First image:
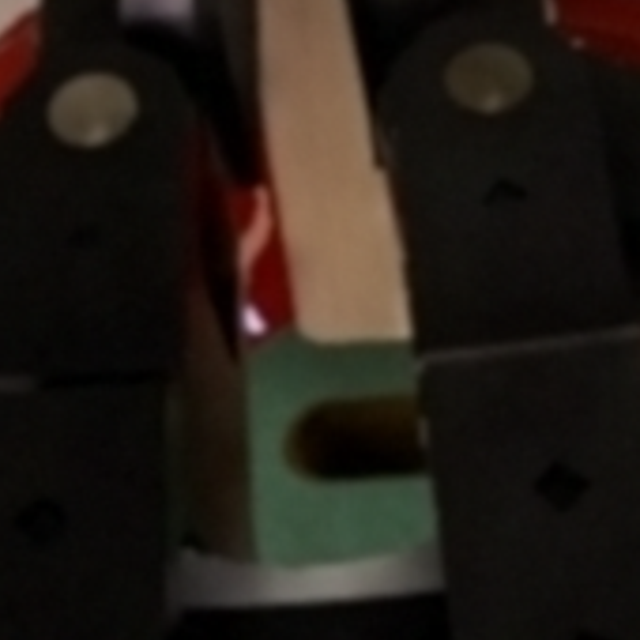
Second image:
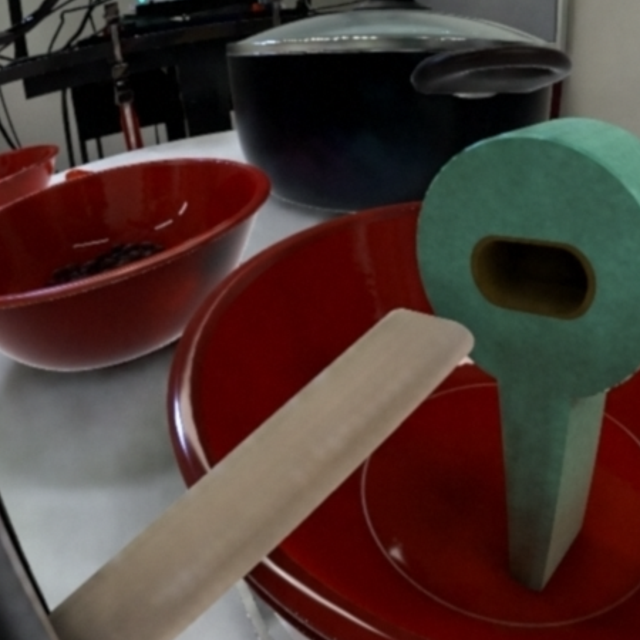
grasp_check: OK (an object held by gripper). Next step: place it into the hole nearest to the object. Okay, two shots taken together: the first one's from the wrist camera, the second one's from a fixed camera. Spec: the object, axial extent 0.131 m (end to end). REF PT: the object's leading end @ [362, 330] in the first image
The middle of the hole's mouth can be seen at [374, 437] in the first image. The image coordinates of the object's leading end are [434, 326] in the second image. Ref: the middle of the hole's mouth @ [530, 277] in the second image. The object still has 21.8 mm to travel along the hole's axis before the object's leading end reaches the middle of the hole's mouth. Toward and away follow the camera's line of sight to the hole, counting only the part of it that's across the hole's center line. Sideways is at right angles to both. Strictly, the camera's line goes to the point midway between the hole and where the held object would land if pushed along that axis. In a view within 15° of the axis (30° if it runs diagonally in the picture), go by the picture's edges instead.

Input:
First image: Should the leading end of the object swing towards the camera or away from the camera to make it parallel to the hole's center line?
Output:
away
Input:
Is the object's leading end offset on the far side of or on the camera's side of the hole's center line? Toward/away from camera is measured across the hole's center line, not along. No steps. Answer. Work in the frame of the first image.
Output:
camera's side
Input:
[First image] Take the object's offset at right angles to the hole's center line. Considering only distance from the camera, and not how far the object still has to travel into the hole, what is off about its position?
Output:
It is too close to the camera
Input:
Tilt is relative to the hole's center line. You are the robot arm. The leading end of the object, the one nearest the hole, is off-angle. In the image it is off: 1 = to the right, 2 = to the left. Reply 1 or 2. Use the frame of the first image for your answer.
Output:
2
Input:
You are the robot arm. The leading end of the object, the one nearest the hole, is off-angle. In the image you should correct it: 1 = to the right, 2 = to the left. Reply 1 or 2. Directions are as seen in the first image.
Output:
1
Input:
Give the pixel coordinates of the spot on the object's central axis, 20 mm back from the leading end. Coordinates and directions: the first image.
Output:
[341, 181]
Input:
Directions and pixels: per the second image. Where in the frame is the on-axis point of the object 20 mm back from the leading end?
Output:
[321, 430]
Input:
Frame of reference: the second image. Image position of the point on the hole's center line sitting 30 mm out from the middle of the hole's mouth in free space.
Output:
[415, 372]
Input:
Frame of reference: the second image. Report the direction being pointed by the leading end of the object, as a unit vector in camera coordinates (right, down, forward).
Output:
[0.67, -0.58, 0.47]
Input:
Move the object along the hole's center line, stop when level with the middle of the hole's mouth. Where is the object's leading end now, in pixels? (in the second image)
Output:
[513, 267]
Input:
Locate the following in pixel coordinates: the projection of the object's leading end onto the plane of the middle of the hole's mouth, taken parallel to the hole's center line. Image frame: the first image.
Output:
[398, 444]
